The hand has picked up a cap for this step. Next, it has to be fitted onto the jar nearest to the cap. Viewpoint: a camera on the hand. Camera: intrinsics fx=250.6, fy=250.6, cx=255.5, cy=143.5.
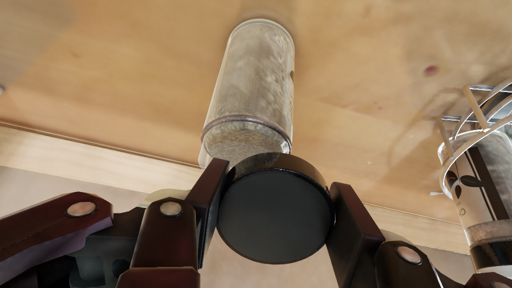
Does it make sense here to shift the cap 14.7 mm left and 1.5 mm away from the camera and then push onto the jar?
No. Tilt the cap's back end 32 degrees away from the camera, pivoting on its leading end. Then make that move, and push it straight on.

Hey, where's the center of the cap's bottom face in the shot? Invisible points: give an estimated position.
(273, 201)

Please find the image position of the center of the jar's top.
(242, 168)

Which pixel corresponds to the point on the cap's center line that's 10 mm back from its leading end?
(273, 217)

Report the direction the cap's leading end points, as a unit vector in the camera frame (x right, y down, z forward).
[0.06, -0.40, 0.91]

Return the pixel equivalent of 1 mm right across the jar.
2.2

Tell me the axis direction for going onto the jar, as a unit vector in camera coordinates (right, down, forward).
[0.11, -0.82, 0.56]

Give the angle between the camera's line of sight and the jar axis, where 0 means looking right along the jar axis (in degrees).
62

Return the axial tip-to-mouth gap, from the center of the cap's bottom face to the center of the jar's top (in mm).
14.0

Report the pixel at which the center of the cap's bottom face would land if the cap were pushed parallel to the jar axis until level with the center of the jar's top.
(275, 170)
